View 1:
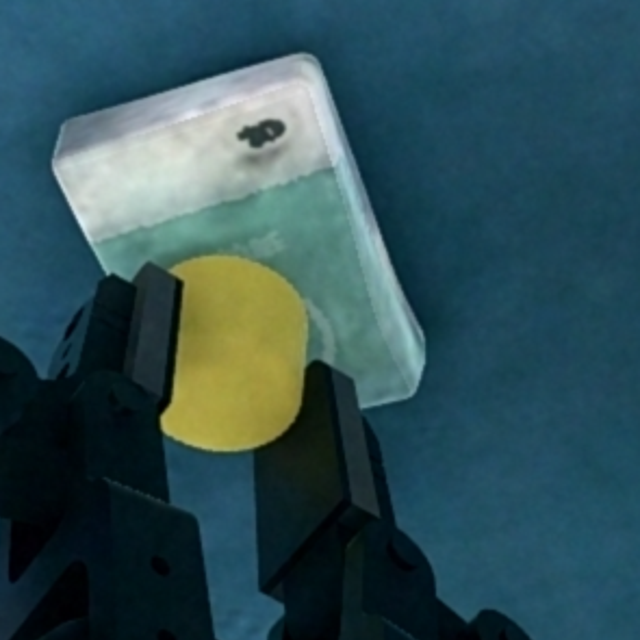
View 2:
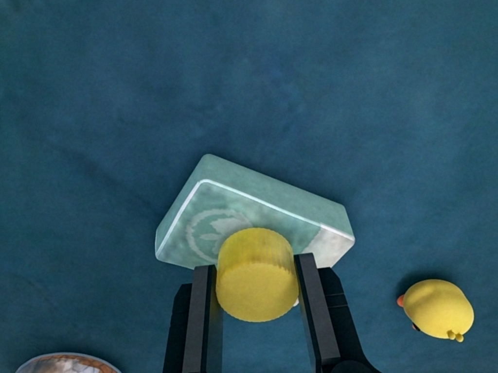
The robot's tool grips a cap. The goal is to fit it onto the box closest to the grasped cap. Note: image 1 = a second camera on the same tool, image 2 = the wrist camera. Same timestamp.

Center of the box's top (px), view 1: (242, 284)
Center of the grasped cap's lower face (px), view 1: (226, 317)
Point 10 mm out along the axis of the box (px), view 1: (239, 316)
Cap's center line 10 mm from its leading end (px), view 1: (220, 355)
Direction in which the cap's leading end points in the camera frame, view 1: [0.17, -0.53, 0.83]
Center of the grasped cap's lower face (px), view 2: (255, 257)
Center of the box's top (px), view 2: (255, 253)
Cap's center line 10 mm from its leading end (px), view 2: (256, 275)
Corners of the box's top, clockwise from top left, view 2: (200, 177), (358, 242), (294, 308), (153, 264)
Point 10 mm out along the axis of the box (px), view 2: (256, 271)
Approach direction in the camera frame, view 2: [-0.04, -0.56, 0.83]
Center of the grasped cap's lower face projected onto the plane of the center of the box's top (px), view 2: (254, 246)
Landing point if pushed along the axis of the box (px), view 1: (228, 297)

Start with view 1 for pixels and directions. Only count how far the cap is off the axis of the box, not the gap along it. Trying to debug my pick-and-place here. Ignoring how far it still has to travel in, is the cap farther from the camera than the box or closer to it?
Farther

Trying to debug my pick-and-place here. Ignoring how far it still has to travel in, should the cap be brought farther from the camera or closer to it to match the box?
Closer

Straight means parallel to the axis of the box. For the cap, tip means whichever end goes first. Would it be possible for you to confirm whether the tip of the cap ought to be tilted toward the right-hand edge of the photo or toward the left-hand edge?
It ought to be tilted toward the left-hand edge.

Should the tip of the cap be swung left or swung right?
It should be swung left.

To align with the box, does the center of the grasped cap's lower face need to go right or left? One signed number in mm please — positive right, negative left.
2

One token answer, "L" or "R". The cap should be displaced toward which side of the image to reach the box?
R

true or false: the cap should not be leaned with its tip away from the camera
false

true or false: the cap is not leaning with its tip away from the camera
true
